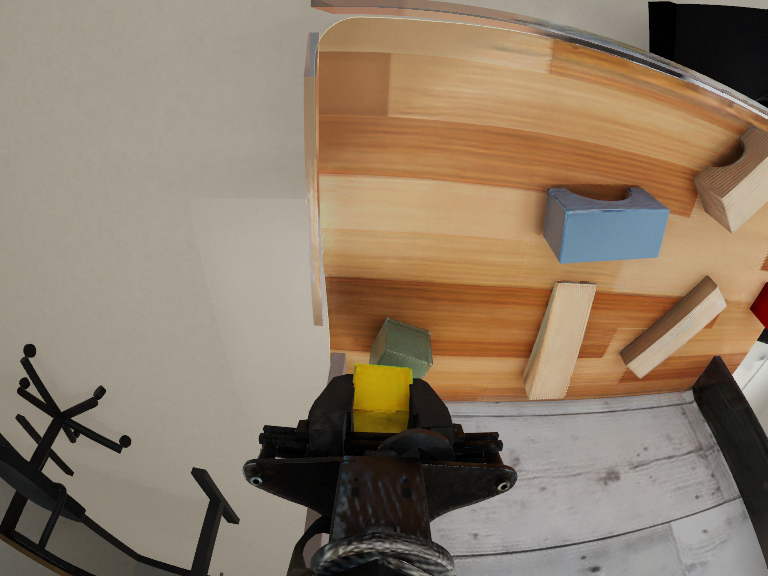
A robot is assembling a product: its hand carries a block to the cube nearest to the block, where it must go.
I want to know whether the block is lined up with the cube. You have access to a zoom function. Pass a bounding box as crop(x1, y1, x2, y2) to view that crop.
crop(290, 260, 470, 440)
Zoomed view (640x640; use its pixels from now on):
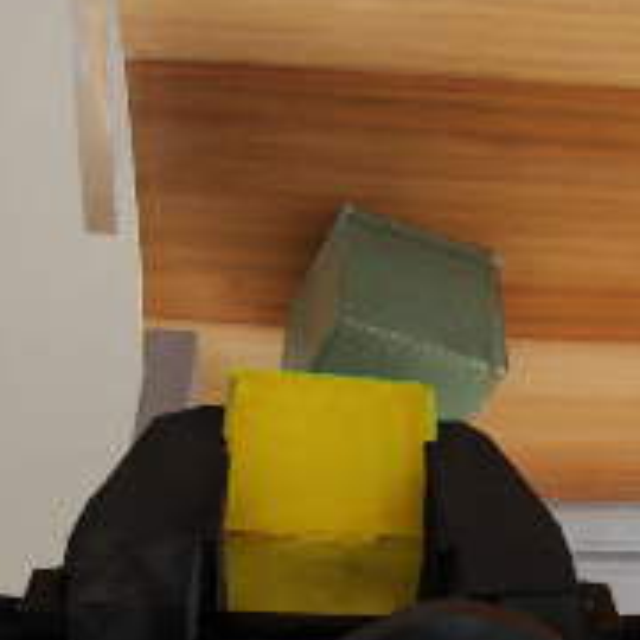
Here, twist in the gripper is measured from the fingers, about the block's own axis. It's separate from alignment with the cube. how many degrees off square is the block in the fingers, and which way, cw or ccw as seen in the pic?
5° cw
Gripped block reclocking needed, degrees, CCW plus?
+5°
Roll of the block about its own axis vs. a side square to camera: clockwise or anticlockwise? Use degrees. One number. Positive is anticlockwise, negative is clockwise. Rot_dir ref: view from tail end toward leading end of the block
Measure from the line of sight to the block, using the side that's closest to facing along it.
-6
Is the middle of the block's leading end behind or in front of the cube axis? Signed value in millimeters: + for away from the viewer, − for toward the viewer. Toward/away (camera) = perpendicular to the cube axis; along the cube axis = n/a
-16.4
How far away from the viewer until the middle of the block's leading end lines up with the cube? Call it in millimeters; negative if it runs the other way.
16.4
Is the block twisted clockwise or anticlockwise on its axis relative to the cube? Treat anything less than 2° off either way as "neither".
anticlockwise
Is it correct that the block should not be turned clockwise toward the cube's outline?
No
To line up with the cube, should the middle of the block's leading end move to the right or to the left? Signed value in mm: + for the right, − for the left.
10.5
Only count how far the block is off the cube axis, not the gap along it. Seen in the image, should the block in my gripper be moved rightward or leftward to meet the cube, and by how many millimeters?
Rightward, 10.5 mm
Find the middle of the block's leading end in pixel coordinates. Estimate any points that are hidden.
(321, 437)
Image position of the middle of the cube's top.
(389, 403)
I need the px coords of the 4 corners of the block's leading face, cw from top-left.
(229, 361), (435, 379), (403, 503), (216, 488)
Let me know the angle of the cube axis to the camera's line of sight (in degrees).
48
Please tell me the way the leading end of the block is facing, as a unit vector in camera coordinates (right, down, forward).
[0.01, -0.59, 0.81]
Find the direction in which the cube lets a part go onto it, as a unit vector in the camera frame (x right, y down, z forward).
[0.03, -0.58, 0.81]
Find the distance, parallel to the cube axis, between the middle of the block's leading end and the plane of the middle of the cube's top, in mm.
21.6 mm
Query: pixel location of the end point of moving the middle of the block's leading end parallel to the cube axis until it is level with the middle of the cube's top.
(325, 332)
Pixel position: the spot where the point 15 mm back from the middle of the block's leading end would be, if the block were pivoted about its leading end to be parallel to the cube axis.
(317, 518)
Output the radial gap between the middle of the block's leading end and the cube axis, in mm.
19.5
